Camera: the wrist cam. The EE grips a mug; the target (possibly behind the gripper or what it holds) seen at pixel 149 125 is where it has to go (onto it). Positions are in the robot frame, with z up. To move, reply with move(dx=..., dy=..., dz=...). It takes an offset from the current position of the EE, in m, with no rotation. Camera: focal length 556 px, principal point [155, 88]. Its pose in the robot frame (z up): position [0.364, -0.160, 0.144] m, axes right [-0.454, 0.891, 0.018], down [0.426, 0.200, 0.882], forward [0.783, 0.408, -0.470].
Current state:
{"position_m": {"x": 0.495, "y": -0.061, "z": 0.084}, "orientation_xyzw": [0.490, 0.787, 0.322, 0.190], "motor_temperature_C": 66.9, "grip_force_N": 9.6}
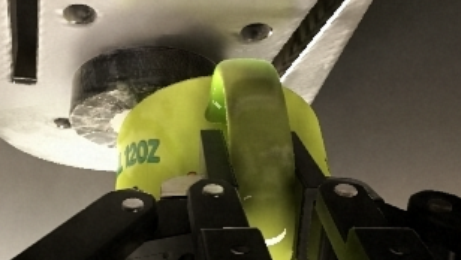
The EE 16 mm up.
move(dx=0.000, dy=0.000, dz=0.016)
